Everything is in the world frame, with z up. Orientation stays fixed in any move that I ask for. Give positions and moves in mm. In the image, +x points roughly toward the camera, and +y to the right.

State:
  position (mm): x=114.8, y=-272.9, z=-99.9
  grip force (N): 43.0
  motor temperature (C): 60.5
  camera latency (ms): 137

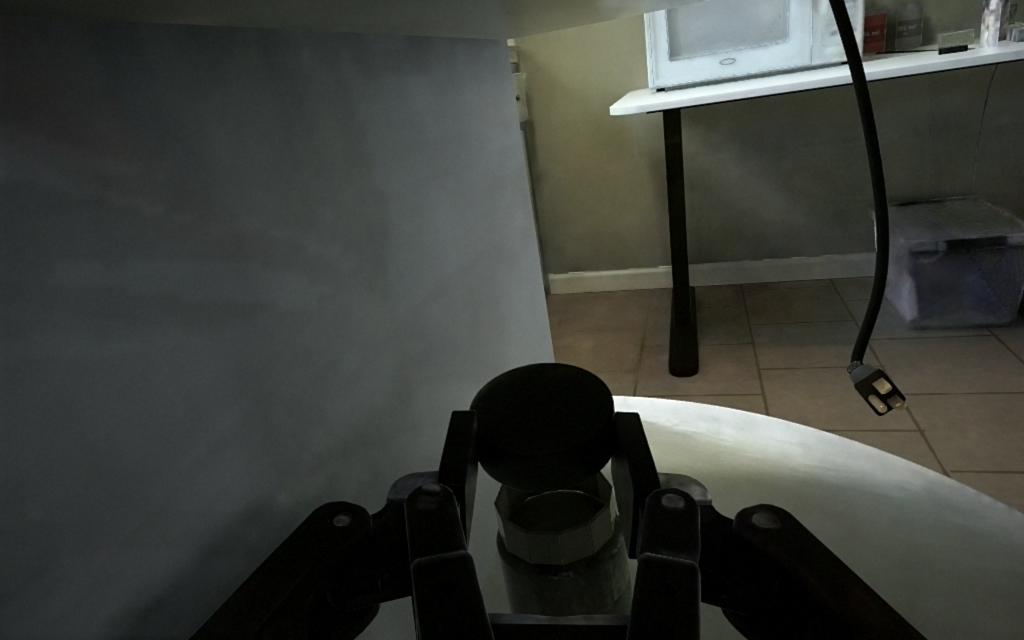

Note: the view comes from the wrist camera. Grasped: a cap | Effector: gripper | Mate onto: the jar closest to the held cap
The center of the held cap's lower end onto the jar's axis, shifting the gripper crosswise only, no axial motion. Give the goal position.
x=114.7, y=-273.3, z=-99.9
